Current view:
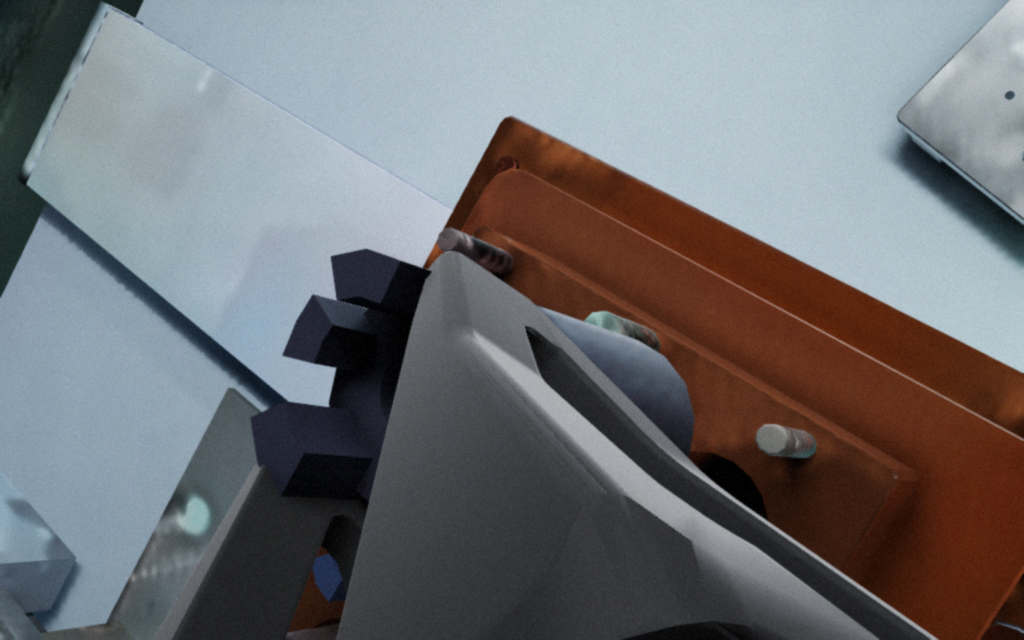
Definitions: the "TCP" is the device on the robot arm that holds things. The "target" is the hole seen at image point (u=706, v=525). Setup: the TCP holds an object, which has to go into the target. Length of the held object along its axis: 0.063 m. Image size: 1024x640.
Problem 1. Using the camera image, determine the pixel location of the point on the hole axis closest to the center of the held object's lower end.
(598, 538)
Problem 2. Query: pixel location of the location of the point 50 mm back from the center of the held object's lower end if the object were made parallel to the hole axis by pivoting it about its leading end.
(445, 407)
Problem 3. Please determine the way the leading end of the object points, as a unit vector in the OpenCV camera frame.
[0.55, 0.17, 0.82]
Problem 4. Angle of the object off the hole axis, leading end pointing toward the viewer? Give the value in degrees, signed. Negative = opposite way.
5
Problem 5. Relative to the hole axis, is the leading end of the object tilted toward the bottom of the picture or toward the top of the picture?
down
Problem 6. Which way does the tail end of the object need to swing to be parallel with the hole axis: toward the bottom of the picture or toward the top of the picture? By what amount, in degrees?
down, 2°
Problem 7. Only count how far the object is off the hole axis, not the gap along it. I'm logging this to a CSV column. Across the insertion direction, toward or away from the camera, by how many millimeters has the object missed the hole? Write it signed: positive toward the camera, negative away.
2.9
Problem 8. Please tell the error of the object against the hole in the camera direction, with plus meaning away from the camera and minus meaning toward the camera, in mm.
-2.9 mm
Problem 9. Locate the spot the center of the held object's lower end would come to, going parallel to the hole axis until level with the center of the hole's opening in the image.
(717, 442)
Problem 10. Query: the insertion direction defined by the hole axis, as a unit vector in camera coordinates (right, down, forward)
[0.48, 0.15, 0.87]
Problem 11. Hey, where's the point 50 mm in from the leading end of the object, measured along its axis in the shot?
(416, 396)
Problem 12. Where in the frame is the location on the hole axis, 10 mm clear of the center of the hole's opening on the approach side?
(691, 527)
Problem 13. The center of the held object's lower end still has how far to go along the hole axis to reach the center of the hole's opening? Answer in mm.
56.9 mm
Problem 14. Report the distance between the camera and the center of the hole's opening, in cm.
21.1 cm
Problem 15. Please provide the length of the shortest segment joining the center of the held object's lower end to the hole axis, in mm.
17.5 mm
